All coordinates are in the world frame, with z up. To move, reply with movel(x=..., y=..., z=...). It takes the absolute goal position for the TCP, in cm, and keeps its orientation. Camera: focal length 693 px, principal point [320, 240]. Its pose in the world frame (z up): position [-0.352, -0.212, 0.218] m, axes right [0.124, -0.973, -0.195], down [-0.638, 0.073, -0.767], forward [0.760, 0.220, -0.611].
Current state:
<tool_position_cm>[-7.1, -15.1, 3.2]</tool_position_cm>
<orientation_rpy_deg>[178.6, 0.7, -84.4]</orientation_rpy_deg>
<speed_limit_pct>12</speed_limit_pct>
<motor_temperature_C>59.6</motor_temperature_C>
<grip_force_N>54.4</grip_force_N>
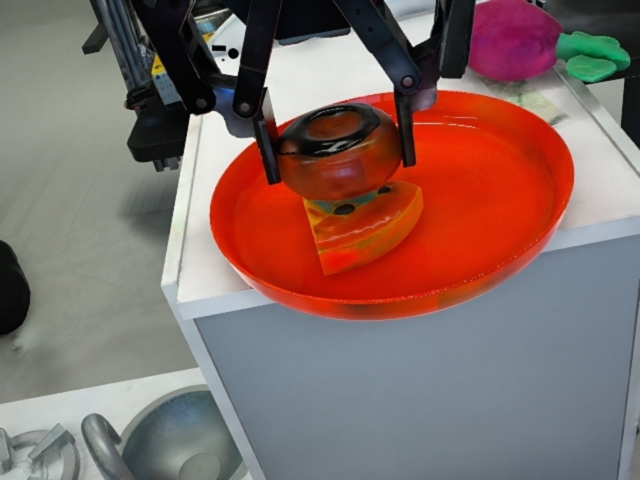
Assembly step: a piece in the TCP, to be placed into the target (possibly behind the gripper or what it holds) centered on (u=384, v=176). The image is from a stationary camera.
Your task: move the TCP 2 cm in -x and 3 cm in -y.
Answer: movel(x=-9.1, y=-18.1, z=3.2)
